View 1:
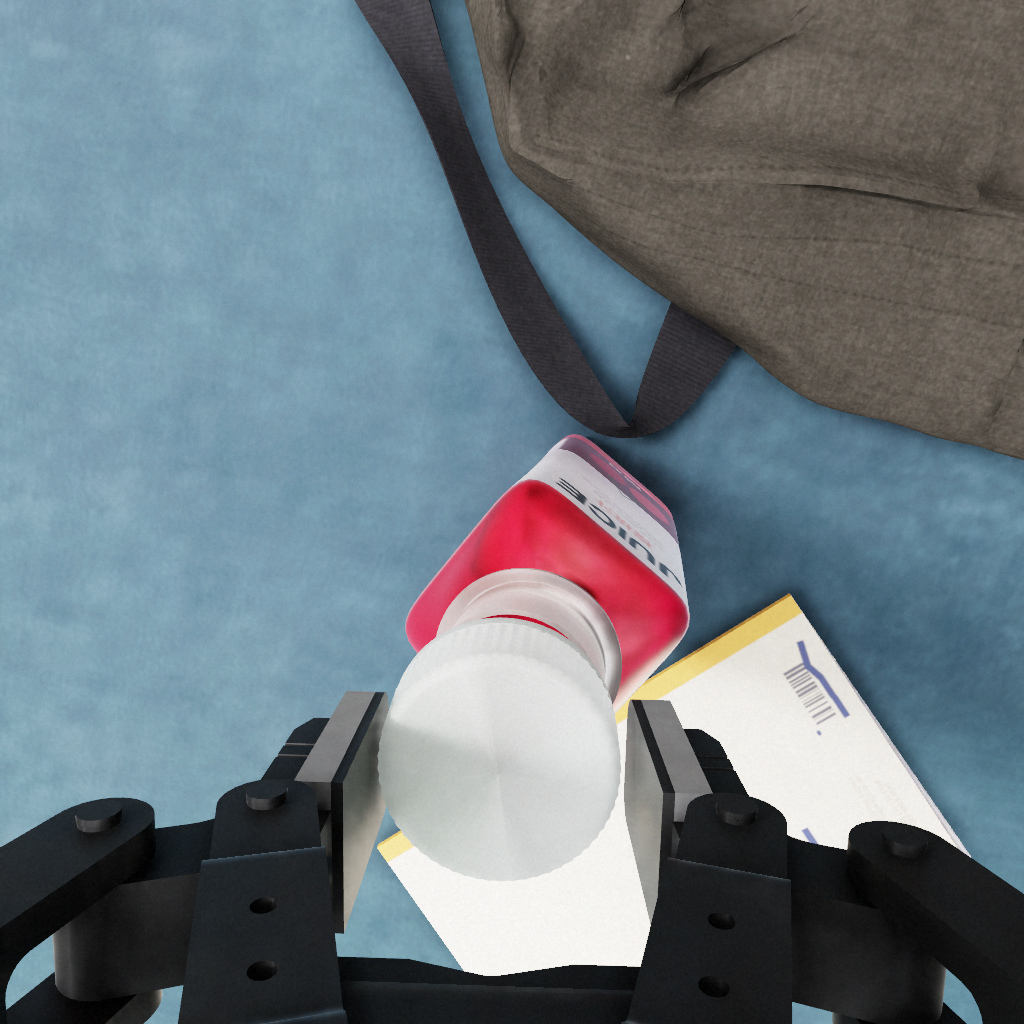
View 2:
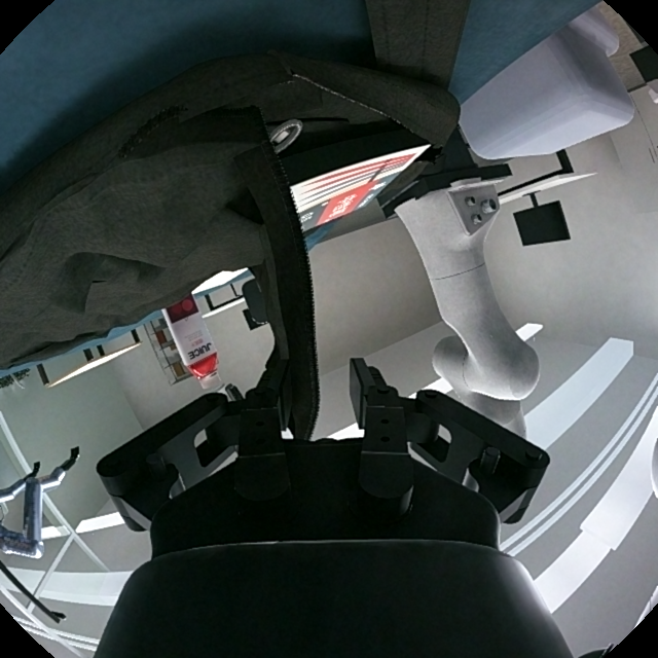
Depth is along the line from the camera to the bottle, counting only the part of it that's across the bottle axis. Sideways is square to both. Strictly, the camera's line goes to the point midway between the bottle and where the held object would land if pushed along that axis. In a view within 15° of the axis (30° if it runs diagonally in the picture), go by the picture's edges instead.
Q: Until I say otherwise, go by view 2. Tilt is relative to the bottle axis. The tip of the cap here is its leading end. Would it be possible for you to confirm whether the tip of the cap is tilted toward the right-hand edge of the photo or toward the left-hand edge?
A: It is tilted toward the left-hand edge.

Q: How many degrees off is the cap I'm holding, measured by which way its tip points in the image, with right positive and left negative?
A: -7°

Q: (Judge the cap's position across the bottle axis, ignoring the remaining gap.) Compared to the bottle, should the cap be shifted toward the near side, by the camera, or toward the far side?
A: Toward the near side, 1.7 mm.

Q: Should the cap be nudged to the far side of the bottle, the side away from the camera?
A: No

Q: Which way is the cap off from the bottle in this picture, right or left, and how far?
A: Right, 0.6 mm

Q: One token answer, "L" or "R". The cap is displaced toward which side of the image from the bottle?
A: R
